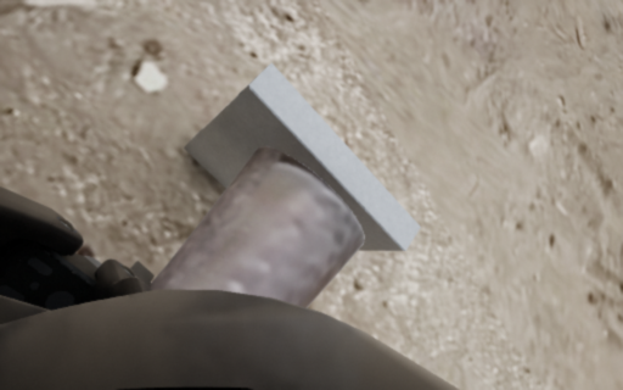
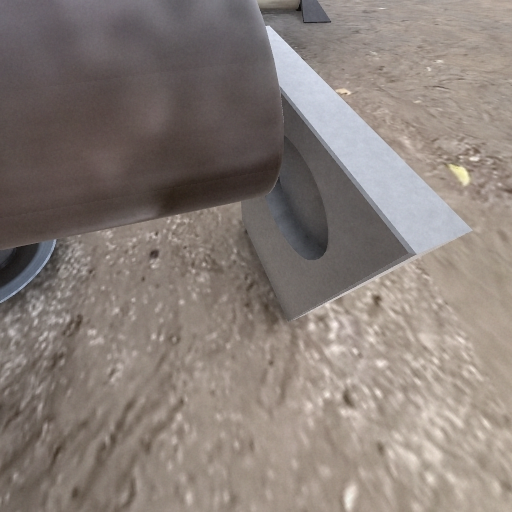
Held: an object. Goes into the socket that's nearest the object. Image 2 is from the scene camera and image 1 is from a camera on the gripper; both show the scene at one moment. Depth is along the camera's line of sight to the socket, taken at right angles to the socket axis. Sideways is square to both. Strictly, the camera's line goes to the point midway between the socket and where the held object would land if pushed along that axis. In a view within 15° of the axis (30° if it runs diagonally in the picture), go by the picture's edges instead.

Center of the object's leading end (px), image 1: [310, 196]
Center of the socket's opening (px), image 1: [311, 194]
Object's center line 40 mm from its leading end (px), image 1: [245, 275]
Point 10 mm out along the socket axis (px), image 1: [299, 209]
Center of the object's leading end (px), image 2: [235, 96]
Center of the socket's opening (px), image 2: [284, 196]
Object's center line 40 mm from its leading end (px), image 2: [61, 130]
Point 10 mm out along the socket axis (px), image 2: [261, 203]
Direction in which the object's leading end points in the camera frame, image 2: [0.93, -0.33, 0.18]
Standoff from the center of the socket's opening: 15 mm
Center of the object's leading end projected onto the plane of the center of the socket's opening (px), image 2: [289, 87]
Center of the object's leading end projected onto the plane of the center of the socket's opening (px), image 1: [331, 169]
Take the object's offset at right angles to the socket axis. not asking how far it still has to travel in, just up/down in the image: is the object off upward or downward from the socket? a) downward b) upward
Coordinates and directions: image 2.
b
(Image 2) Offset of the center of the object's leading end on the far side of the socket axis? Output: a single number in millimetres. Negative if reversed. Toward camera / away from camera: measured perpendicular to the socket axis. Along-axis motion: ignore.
-14
